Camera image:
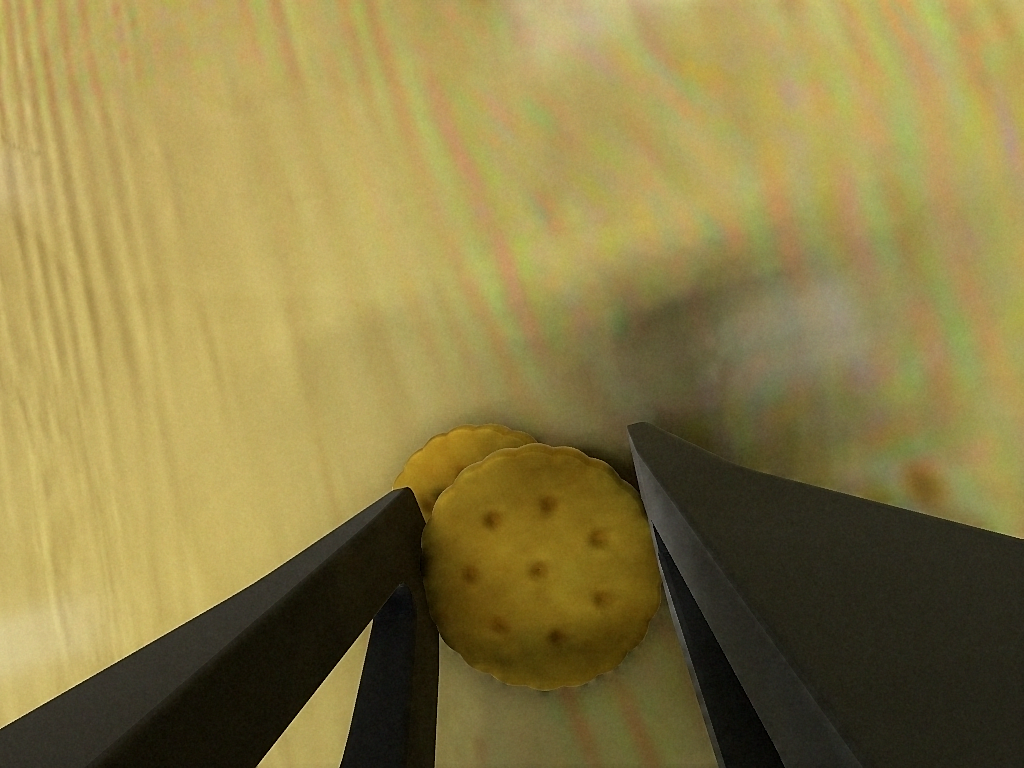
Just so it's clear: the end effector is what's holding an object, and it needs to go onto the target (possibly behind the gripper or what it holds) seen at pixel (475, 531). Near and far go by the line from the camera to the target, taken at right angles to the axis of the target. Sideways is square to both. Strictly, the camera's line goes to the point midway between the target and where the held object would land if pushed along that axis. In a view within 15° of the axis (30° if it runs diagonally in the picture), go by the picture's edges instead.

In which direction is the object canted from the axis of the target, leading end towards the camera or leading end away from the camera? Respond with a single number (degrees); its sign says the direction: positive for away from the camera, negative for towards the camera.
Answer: 10

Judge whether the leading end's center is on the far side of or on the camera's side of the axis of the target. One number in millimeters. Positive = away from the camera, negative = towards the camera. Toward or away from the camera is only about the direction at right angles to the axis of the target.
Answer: -9.4

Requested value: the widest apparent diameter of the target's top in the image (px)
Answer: 213 px

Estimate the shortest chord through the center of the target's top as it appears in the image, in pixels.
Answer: 194 px

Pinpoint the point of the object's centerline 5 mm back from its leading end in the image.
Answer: (539, 569)

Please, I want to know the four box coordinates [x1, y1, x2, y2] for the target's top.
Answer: [383, 426, 577, 637]

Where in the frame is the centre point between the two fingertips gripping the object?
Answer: (527, 493)

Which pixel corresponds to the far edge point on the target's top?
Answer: (393, 579)

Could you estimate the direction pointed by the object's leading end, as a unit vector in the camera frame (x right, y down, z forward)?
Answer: [0.09, -0.03, 1.00]

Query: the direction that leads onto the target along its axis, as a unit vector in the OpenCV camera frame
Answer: [0.34, 0.04, 0.94]

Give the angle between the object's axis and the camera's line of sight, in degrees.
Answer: 17 degrees

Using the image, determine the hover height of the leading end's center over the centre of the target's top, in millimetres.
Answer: 4.7 mm

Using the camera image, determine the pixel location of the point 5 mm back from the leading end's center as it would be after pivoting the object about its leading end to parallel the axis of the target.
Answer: (530, 566)

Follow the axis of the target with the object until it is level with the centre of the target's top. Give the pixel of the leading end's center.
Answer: (549, 552)
